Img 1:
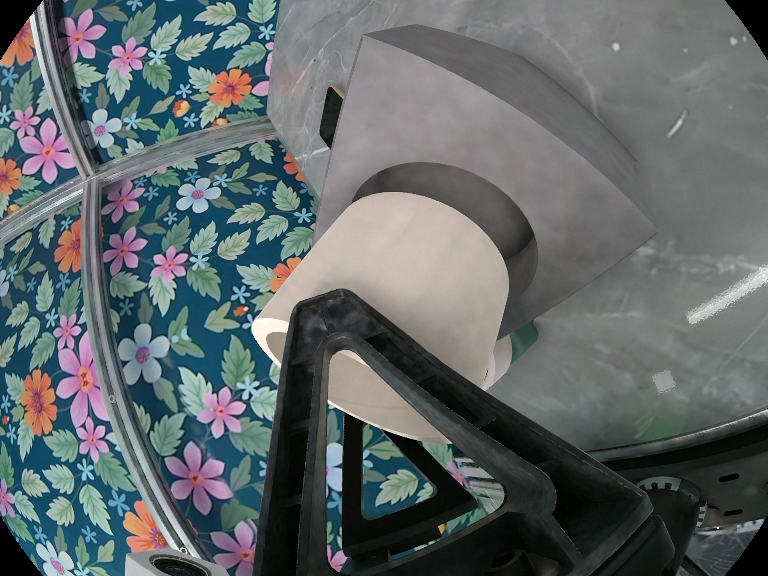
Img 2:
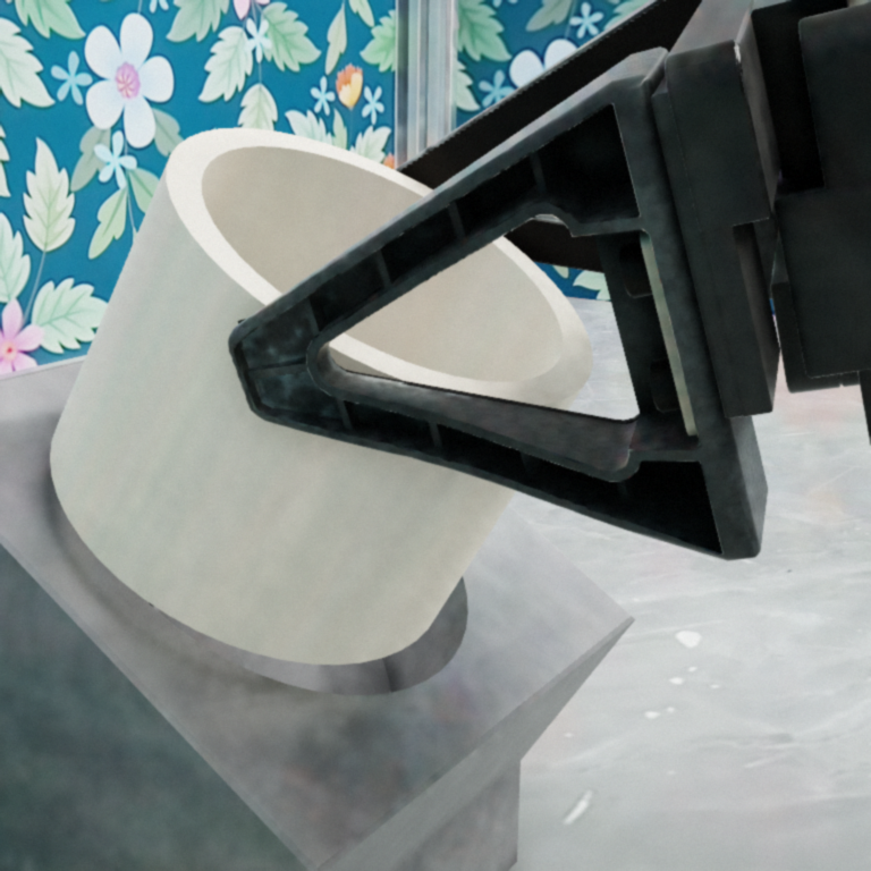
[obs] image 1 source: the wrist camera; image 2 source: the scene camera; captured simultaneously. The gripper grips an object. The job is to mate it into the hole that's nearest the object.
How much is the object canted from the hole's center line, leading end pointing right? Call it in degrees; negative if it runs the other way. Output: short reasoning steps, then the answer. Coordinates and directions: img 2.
Leading end at (256, 507)
30 mm back along its center line: (320, 385)
If it were straight, that would be at (325, 390)
The difference has a component of 6.3 px left
At about 5.56 px/mm, that's 6.3 / 5.56 = 1.1 mm
Its tail end leans asin(1.1 / 30) = 2° that way, so its leading end points right
=> +2
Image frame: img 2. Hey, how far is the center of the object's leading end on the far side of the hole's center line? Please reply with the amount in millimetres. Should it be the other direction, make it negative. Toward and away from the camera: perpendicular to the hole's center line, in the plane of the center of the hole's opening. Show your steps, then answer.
Img 2: leading end at (256, 507), hole at (285, 530)
Img 1: leading end at (416, 272), hole at (437, 251)
Let g be the gap along the axis, d the offset away from img 2's camera, and s the offset to the right in img 2
s ≈ -7.0 mm
In img 2 it looks 1.0 mm out along the axis: 0.81 g + 0.58 d + 0.01 s = 1.0
In img 1 it looks 11.9 mm out along the axis: 0.73 g - 0.67 d - 0.15 s = 11.9
Solving: g = 7.3 mm, d = -8.3 mm
=> -8.3
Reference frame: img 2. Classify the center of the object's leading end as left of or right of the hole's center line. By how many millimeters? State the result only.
Left, 7.0 mm
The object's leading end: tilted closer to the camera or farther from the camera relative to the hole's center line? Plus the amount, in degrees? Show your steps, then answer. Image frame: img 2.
Leading end at (256, 507)
30 mm back along its center line: (320, 385)
If it were straight, that would be at (325, 390)
The difference has a component of 1.3 px farther from the camera
At about 2.76 px/mm, that's 1.3 / 2.76 = 0.5 mm
Its tail end leans asin(0.5 / 30) = 1° that way, so its leading end points closer to the camera
=> Closer, 1°
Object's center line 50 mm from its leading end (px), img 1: (362, 373)
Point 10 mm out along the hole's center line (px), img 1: (430, 268)
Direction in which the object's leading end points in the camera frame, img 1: [0.43, -0.72, 0.55]
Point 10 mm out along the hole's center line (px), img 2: (306, 495)
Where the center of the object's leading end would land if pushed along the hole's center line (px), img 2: (241, 534)
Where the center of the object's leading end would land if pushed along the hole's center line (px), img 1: (421, 261)
